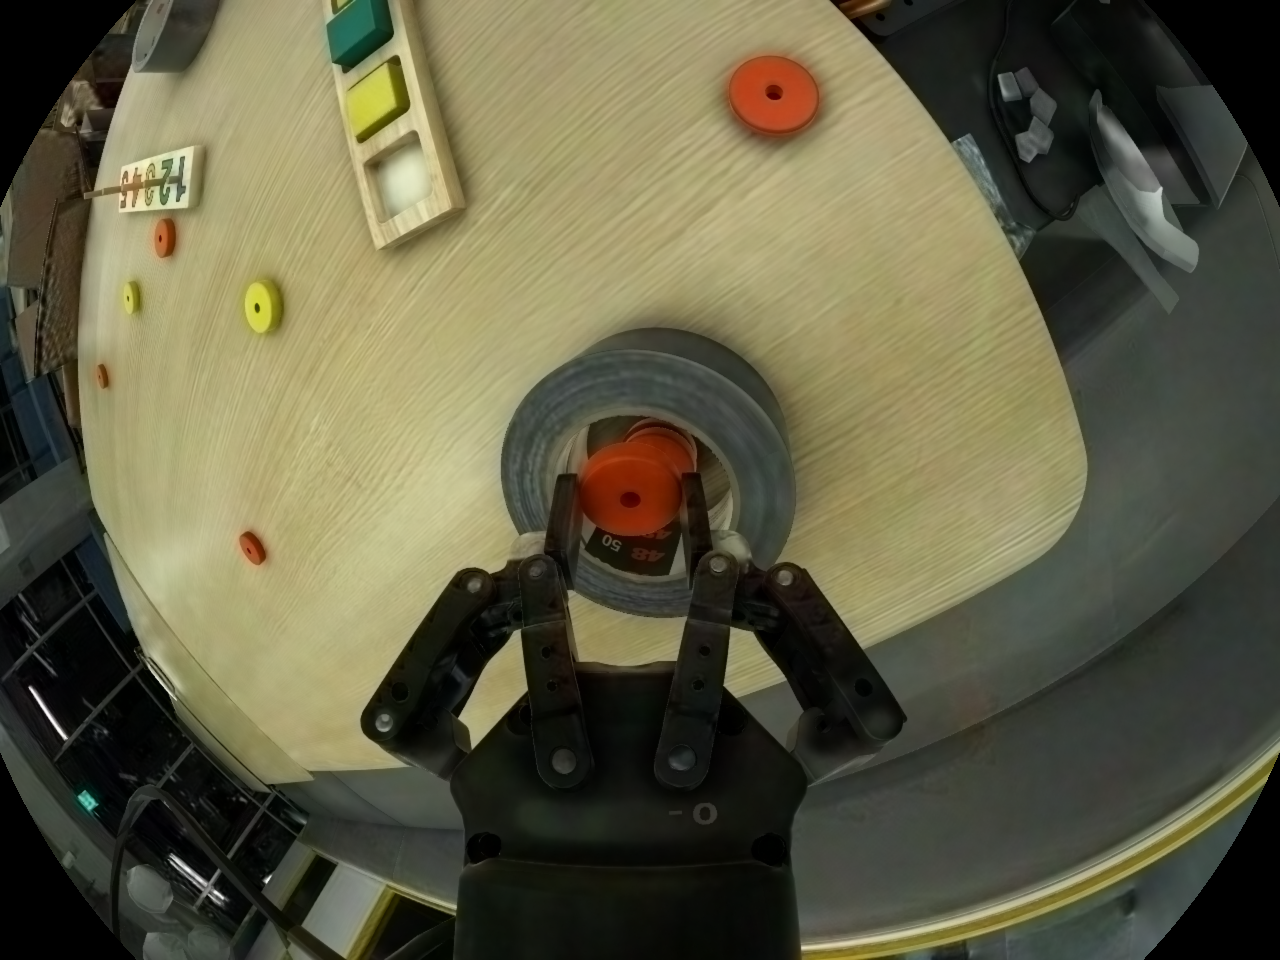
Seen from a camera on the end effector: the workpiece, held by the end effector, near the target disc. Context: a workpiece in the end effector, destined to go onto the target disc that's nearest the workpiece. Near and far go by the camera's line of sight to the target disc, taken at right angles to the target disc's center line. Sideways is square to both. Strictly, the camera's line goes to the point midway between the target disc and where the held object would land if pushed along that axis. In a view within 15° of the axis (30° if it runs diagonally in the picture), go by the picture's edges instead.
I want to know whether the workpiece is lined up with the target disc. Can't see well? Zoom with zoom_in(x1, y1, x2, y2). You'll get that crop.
zoom_in(480, 310, 760, 590)
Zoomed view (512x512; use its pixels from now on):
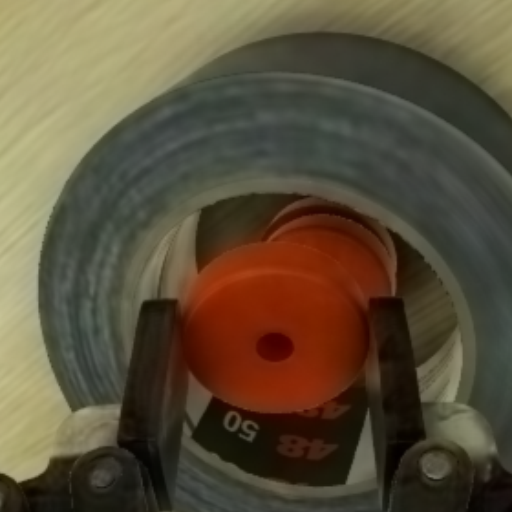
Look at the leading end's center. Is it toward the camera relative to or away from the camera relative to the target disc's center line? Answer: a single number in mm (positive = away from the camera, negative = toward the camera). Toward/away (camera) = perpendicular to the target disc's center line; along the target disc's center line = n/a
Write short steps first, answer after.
Leading end at (275, 315), target disc at (318, 295)
Gap along the axis ≈ 40.1 mm
Pushed straight on, it lands at (315, 240)
Its miss has a component of 47.2 px toward the camera
Scale that way ≈ 3.62 px/mm
Offset = 47.2 / 3.62 = 13.0 mm
Final answer: -13.0
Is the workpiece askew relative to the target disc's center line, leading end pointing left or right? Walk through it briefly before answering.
Leading end at (275, 315)
10 mm back along its center line: (274, 346)
If it were straight, that would be at (262, 338)
The difference has a component of 14.5 px right
At about 5.18 px/mm, that's 14.5 / 5.18 = 2.8 mm
Its back end leans asin(2.8 / 10) = 16° that way, so its leading end points left
Final answer: Left
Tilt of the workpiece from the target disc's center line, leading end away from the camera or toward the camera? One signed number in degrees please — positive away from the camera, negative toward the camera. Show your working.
Leading end at (275, 315)
10 mm back along its center line: (274, 346)
If it were straight, that would be at (262, 338)
The difference has a component of 2.9 px away from the camera
At about 4.36 px/mm, that's 2.9 / 4.36 = 0.7 mm
Its back end leans asin(0.7 / 10) = 4° that way, so its leading end points toward the camera
Final answer: -4
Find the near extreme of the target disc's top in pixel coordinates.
(348, 235)
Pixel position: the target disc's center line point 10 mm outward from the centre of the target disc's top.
(310, 313)
